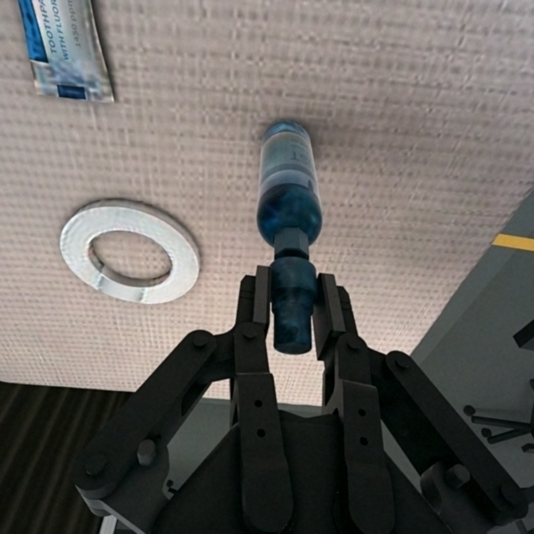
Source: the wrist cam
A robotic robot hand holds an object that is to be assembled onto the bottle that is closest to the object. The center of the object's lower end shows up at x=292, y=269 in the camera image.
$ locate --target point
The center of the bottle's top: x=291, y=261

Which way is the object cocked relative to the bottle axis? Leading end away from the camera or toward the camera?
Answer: Toward

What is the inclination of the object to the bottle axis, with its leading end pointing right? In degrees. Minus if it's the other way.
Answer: 3

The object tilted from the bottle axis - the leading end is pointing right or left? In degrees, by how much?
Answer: Right, 3 degrees

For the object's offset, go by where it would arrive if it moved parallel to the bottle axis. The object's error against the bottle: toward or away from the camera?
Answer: Away
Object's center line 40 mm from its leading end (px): x=290, y=344
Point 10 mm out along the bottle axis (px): x=291, y=275
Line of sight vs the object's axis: 56 degrees
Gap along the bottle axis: 4 mm
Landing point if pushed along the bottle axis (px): x=292, y=264
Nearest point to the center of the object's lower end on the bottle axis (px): x=291, y=266
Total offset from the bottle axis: 2 mm
